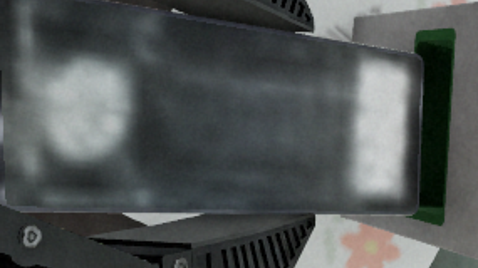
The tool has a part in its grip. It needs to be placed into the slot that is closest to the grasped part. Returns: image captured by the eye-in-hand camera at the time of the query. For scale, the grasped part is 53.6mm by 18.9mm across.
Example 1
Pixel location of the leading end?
(412, 135)
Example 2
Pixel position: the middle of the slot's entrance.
(429, 127)
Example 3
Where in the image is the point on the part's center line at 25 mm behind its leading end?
(341, 129)
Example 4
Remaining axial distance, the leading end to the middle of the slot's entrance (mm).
4.3 mm
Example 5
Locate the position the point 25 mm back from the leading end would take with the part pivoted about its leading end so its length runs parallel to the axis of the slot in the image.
(345, 127)
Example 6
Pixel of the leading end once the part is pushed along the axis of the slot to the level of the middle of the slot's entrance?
(422, 136)
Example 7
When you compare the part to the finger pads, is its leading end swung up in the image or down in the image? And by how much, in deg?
2° down
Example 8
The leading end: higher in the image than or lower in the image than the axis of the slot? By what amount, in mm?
3.6 mm lower
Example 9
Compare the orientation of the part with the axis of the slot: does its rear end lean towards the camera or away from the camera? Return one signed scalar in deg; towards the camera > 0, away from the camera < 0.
-8
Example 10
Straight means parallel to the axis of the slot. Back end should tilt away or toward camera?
toward
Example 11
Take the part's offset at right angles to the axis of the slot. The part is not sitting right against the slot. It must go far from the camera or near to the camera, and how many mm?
Near to the camera, by 3.5 mm.
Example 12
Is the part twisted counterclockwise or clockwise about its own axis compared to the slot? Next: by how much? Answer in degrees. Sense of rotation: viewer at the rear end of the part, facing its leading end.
1° counterclockwise
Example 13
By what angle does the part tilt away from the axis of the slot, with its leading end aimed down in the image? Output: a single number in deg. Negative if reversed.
-2
